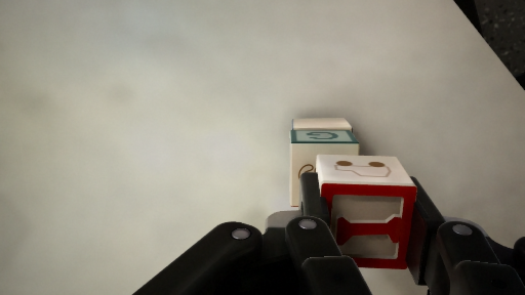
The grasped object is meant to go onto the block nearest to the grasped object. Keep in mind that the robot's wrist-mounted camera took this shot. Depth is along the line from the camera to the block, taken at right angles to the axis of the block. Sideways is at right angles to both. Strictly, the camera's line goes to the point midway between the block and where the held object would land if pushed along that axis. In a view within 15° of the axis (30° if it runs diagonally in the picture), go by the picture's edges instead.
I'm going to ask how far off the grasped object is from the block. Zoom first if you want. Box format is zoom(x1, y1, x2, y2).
zoom(270, 80, 480, 290)
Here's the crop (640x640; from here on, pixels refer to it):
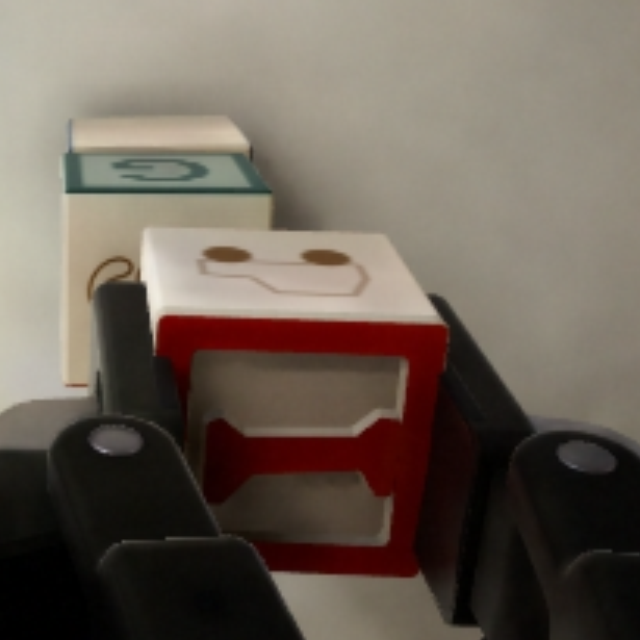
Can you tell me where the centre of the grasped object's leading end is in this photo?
(255, 339)
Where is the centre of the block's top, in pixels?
(166, 291)
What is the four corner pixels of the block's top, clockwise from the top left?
(62, 189), (276, 190), (267, 391), (61, 389)
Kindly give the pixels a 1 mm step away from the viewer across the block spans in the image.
6.7
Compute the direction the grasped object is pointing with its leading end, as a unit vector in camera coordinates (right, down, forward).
[0.06, -0.30, 0.95]
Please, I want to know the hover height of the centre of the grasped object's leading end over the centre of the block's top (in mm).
25.0
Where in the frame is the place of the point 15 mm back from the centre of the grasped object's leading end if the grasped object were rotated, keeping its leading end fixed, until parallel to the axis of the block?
(274, 381)
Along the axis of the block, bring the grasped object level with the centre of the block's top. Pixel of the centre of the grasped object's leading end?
(231, 284)
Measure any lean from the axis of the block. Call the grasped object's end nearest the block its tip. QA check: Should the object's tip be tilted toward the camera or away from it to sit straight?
The tip should be tilted 4° away from the camera.
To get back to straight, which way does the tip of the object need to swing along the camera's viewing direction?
Away from the camera
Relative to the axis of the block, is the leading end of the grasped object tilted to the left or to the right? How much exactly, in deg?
2 deg right
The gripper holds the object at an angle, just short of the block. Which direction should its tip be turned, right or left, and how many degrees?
Left, 2 degrees
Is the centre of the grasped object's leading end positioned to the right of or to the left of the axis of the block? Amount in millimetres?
9.0 mm right
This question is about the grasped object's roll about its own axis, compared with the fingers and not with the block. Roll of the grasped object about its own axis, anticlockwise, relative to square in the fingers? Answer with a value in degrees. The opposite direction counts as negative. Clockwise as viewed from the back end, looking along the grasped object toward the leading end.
1
